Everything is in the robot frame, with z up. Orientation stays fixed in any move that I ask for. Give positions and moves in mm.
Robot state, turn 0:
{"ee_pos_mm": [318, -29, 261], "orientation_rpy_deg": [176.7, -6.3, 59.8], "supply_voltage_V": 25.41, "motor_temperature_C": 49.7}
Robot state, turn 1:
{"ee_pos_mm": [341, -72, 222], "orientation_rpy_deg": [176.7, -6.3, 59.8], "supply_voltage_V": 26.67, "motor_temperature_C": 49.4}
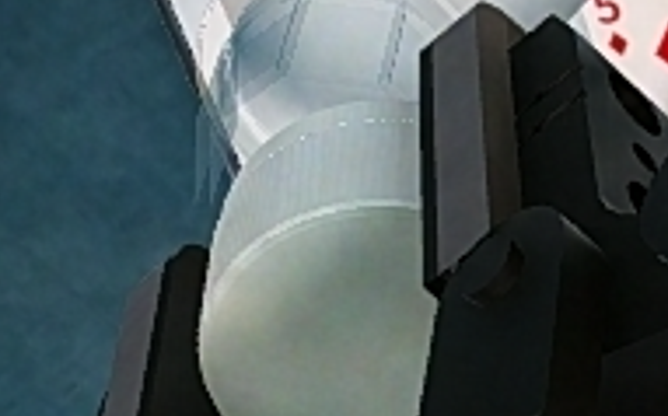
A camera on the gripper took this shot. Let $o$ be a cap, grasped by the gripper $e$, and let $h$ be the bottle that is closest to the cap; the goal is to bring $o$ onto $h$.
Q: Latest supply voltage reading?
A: 26.67 V
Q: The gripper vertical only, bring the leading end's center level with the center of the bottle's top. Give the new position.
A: [341, -72, 218]
